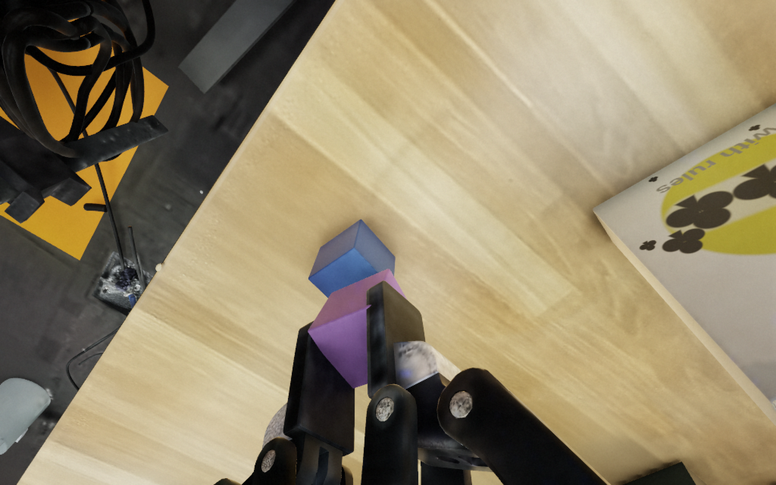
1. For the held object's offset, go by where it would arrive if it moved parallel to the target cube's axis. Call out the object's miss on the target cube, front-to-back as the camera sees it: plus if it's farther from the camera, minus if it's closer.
-3.0 mm
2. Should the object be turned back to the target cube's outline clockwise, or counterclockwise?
counterclockwise
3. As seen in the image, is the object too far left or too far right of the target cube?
Too far right
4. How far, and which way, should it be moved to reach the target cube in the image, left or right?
11.4 mm left
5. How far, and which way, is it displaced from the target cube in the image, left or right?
11.4 mm right
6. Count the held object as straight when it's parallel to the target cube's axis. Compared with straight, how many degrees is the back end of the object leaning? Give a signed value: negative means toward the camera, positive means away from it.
-7°
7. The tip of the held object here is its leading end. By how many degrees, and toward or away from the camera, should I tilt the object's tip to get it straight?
7 degrees, toward the camera.
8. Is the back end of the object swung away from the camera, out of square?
No
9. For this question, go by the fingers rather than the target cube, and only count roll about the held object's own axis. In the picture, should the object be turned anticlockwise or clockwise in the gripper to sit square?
anticlockwise
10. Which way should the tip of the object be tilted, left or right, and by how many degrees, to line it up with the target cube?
Left, 8 degrees
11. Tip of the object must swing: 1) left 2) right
1
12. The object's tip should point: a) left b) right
a
